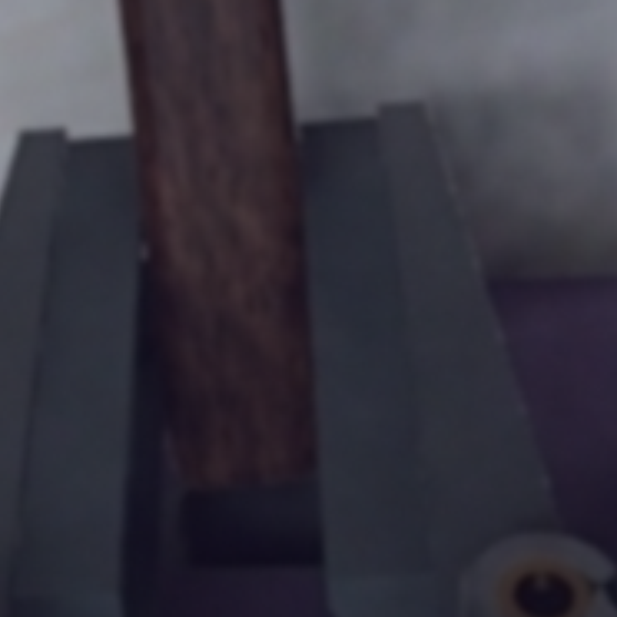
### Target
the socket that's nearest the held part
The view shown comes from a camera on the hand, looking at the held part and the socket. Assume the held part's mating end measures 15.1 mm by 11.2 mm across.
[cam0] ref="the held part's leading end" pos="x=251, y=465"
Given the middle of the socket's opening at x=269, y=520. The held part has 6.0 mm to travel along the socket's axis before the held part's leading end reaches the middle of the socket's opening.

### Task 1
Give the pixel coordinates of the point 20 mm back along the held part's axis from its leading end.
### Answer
x=231, y=283
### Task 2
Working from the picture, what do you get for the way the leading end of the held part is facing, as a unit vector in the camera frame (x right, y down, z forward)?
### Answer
[0.10, 0.94, 0.34]
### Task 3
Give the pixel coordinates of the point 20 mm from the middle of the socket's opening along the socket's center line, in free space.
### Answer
x=252, y=338
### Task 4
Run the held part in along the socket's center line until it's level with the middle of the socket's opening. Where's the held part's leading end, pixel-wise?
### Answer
x=256, y=519
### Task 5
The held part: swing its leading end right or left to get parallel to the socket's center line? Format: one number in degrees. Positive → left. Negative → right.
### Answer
0.6
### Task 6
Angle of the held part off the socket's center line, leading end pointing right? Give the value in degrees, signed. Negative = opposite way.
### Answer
0.6
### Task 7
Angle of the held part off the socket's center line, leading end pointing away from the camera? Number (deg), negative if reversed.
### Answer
1.7
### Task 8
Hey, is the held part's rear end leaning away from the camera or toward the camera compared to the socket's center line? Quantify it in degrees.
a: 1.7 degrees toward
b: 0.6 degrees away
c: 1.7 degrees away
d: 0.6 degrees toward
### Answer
a
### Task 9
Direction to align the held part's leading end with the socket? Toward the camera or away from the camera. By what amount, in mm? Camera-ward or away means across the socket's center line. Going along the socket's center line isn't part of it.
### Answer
toward, 0.4 mm
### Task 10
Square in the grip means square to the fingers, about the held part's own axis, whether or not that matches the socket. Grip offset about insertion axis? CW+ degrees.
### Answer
-3.1°
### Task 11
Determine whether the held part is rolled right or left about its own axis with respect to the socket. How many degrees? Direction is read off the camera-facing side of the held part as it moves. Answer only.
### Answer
right, 7.0 degrees
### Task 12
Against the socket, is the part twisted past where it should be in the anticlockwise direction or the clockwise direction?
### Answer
anticlockwise
